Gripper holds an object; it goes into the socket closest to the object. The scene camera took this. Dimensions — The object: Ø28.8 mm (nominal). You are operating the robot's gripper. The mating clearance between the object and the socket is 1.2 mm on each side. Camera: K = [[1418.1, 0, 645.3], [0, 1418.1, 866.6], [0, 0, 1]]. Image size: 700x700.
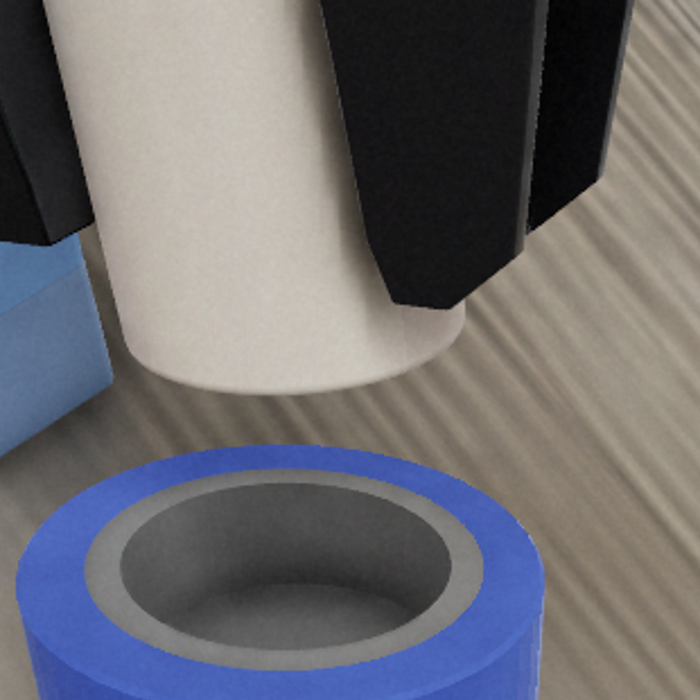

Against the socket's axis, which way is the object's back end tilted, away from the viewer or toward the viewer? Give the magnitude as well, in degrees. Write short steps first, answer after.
If it were straight, the object would be seen about 68° from end-on
It's seen about 69° from end-on
Its back end leans 69 - 68 = 1° away from the viewer, so its leading end points toward the viewer
So: away, 1°
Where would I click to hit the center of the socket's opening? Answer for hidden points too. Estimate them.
(289,559)
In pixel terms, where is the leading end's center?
(299,329)
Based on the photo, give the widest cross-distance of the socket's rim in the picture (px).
331 px
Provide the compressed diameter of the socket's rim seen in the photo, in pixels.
167 px
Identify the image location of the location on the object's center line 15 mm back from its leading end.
(269,141)
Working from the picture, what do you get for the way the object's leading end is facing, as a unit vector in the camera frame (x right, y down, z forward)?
[-0.01, 0.74, 0.67]
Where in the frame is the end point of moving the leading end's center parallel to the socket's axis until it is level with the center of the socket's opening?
(313,561)
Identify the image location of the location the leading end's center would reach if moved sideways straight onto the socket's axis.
(272,327)
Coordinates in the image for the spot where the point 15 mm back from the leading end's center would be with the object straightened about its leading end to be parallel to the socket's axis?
(287,142)
